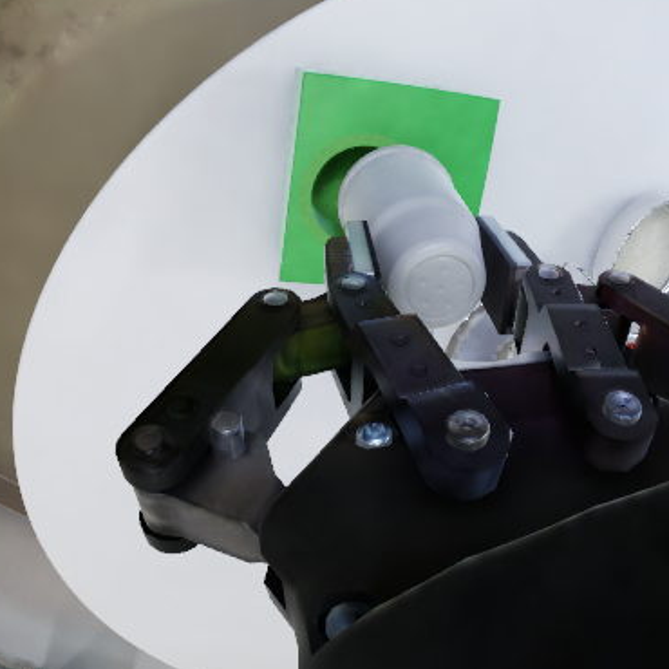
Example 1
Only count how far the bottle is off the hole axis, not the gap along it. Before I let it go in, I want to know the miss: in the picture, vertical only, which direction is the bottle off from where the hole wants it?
Up
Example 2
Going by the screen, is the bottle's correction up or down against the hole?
The correction is down on the screen.
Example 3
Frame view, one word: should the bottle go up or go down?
down
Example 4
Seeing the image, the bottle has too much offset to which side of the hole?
The right
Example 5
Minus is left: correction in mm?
-6.3 mm
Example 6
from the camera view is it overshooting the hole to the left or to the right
to the right
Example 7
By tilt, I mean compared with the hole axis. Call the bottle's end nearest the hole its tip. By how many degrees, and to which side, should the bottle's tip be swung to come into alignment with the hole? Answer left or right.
5 degrees, left
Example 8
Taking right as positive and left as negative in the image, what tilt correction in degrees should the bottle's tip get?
-5°
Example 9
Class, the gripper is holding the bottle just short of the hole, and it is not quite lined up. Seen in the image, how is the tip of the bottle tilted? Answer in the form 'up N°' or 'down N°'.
up 2°
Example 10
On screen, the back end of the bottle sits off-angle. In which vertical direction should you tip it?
Up
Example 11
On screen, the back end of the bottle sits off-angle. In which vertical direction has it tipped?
Down
